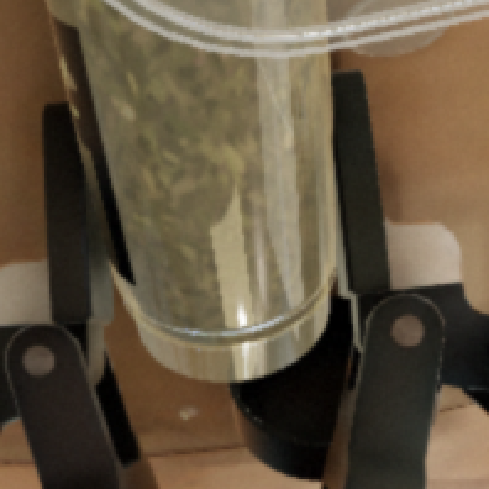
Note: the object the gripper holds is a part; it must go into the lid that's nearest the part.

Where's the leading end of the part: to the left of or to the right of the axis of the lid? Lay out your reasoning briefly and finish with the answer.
Leading end at (232, 308), lid at (336, 364)
Gap along the axis ≈ 16.1 mm
Pushed straight in, it lands at (240, 364)
Its miss has a component of 95.7 px to the left
Scale that way ≈ 4.84 px/mm
Offset = 95.7 / 4.84 = 19.8 mm
Final answer: Left
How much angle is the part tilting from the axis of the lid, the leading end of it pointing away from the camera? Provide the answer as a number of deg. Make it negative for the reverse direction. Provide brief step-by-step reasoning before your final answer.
Leading end at (232, 308)
50 mm back along its center line: (200, 89)
If it were straight, that would be at (201, 80)
The difference has a component of 8.1 px nearer to the camera
At about 2.59 px/mm, that's 8.1 / 2.59 = 3.1 mm
Its rear end leans asin(3.1 / 50) = 4° that way, so its leading end points further from the camera
Final answer: +4
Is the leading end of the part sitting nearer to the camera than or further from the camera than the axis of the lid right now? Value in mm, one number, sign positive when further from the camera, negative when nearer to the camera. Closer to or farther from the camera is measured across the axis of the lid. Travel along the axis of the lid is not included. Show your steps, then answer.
Leading end at (232, 308), lid at (336, 364)
Gap along the axis ≈ 16.1 mm
Pushed straight in, it lands at (240, 364)
Its miss has a component of 8.9 px further from the camera
Scale that way ≈ 3.37 px/mm
Offset = 8.9 / 3.37 = 2.6 mm
Final answer: +2.6
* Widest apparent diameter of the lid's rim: 205 px
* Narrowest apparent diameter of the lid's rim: 144 px
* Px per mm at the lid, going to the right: 4.9
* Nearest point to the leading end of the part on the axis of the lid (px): (334, 307)
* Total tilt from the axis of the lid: 4°
